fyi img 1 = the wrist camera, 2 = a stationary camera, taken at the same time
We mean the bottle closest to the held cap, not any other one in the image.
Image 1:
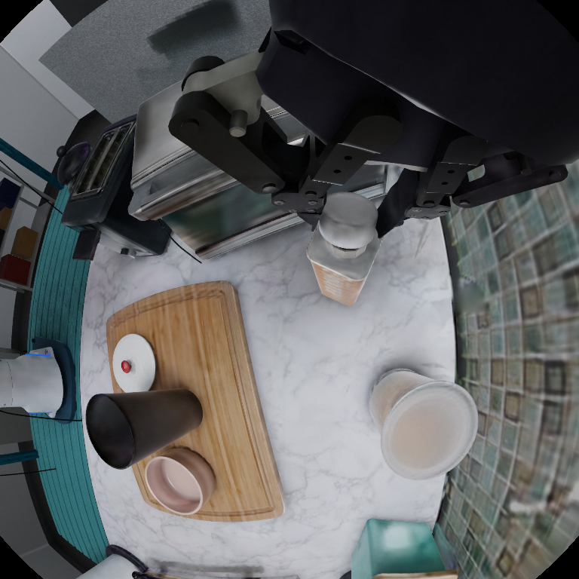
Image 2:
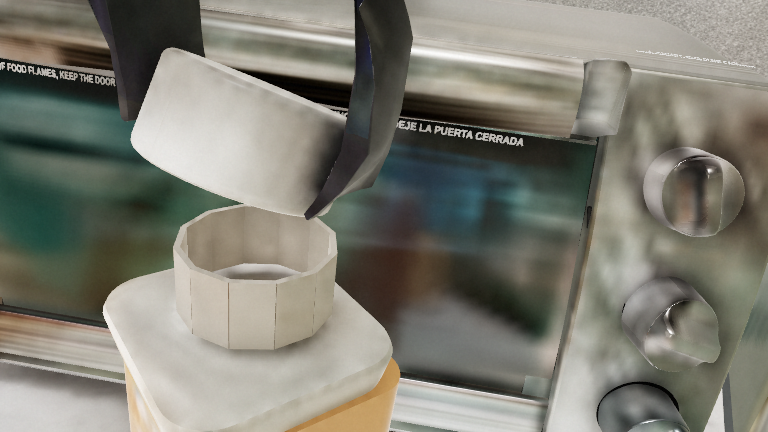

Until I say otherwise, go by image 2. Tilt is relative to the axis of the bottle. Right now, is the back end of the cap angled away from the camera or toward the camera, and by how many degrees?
Away from the camera, 13 degrees
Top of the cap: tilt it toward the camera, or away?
Toward
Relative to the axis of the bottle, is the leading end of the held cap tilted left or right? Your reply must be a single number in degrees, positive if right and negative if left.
-19
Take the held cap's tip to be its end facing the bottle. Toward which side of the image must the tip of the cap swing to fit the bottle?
Right
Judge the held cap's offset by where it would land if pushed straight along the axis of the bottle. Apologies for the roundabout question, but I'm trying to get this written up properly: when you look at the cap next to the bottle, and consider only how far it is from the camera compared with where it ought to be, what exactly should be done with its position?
Move it farther from the camera
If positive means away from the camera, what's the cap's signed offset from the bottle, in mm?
-4 mm
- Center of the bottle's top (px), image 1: (348, 231)
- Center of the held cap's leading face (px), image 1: (346, 229)
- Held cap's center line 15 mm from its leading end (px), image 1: (349, 213)
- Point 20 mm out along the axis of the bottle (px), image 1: (348, 220)
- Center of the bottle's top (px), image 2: (257, 239)
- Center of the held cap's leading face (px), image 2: (233, 178)
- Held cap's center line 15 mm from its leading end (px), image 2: (258, 111)
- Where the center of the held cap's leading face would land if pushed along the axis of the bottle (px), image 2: (233, 248)
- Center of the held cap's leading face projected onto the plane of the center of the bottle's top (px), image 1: (346, 238)
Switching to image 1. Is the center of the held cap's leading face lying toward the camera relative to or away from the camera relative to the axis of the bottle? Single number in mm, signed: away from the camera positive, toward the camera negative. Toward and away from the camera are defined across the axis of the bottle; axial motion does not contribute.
-7
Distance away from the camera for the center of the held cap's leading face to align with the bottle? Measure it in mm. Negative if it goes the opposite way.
+7
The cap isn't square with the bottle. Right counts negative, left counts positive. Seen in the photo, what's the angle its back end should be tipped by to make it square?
5°
